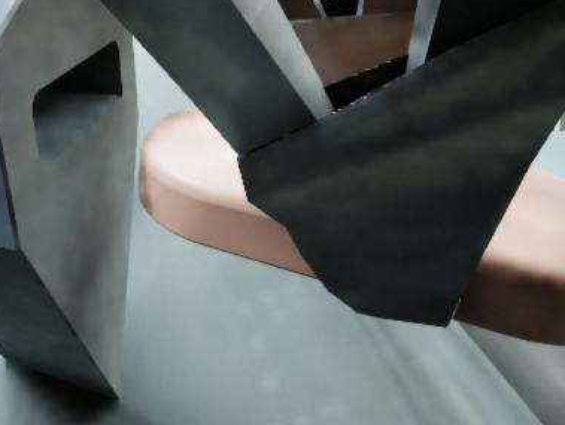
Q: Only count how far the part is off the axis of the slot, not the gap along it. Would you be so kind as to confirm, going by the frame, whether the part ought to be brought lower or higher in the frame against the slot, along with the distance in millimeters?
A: Higher, 9.0 mm

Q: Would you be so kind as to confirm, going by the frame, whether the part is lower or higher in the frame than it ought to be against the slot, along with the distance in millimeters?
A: Lower, 9.0 mm

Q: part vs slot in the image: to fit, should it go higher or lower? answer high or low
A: high

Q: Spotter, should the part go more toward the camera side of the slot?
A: Yes

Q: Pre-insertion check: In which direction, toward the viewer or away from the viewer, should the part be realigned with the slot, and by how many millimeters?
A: Toward the viewer, 4.3 mm

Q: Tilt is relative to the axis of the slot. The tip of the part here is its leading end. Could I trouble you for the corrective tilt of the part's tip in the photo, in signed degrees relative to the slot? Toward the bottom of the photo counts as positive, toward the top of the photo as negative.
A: +6.2°

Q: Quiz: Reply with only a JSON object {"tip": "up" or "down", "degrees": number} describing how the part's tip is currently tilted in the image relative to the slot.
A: {"tip": "up", "degrees": 6.2}

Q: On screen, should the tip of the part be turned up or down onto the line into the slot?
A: down

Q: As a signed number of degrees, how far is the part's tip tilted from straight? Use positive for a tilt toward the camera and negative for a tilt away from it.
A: +3.1°
